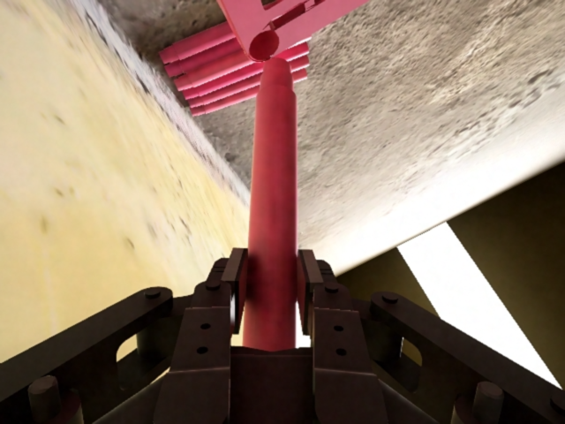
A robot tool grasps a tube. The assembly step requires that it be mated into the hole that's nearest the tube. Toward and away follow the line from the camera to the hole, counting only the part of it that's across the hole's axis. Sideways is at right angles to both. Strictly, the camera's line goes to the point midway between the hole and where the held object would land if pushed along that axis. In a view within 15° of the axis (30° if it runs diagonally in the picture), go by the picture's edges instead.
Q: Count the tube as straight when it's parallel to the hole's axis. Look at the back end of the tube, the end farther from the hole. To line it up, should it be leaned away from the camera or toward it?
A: Away

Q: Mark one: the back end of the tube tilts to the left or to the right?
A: left

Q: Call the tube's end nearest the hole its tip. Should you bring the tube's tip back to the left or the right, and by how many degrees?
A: The left, 23°

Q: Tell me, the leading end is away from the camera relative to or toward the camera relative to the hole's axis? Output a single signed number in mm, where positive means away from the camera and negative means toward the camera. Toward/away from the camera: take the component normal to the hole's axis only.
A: 0
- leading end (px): (277, 69)
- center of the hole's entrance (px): (264, 45)
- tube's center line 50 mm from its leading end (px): (275, 135)
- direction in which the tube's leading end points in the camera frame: [0.01, -0.92, 0.39]
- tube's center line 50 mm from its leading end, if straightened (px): (313, 128)
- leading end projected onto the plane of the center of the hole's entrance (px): (263, 46)
